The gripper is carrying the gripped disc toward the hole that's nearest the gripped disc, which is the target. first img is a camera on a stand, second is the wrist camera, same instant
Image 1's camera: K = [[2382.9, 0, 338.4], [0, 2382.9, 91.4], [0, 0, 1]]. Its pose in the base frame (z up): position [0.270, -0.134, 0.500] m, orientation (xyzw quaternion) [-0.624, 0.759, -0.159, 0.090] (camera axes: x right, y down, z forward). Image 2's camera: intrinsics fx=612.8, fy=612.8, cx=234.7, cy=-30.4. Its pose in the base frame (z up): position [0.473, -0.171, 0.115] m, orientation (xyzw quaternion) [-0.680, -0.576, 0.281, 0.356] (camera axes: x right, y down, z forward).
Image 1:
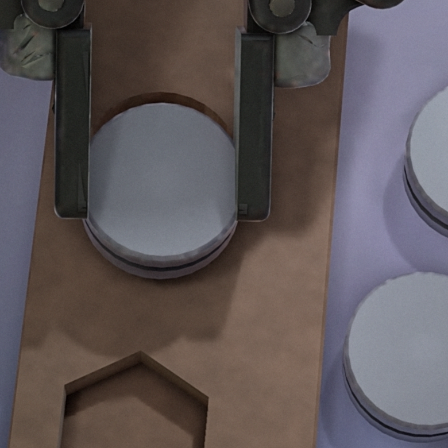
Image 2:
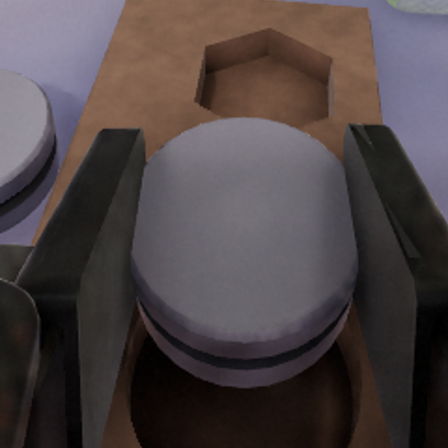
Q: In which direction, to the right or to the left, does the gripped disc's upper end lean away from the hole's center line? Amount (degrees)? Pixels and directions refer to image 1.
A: 2.0° right
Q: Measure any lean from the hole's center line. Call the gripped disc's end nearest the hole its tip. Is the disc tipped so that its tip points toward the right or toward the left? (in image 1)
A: Its tip points toward the left.
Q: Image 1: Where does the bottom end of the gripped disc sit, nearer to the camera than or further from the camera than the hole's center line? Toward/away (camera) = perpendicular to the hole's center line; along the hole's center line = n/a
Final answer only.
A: Nearer
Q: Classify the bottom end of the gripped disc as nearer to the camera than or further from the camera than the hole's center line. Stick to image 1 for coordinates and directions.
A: Nearer
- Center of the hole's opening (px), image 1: [159, 167]
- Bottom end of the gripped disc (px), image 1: [160, 203]
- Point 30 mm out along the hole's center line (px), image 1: [158, 119]
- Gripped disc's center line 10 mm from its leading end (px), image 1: [161, 188]
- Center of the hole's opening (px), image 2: [243, 361]
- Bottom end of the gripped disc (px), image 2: [243, 267]
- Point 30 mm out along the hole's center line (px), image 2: [252, 253]
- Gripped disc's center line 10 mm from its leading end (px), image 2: [243, 231]
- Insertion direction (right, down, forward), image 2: [-0.03, 0.81, 0.59]
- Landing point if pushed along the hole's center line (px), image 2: [242, 290]
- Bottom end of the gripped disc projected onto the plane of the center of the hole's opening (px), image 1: [160, 213]
